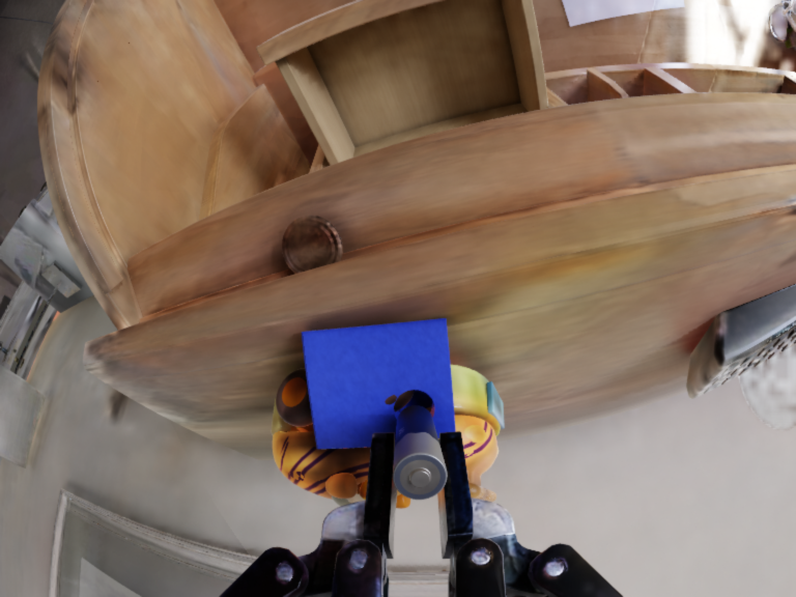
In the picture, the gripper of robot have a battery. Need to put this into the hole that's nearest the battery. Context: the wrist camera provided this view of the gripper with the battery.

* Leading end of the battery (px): (414, 422)
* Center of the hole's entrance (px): (414, 409)
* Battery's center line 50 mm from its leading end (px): (420, 479)
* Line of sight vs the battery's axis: 17 degrees
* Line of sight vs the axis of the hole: 16 degrees
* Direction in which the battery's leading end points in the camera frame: [0.02, 0.05, 1.00]
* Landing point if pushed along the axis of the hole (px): (414, 420)
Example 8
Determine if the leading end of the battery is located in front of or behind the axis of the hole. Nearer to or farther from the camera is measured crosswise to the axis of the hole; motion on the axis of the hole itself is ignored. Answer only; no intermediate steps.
Behind
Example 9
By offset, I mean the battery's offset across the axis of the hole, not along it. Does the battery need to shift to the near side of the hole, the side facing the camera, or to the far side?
near
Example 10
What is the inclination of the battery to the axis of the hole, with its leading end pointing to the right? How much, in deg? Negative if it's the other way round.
0
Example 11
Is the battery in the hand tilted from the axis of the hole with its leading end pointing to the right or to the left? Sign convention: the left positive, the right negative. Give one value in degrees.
0
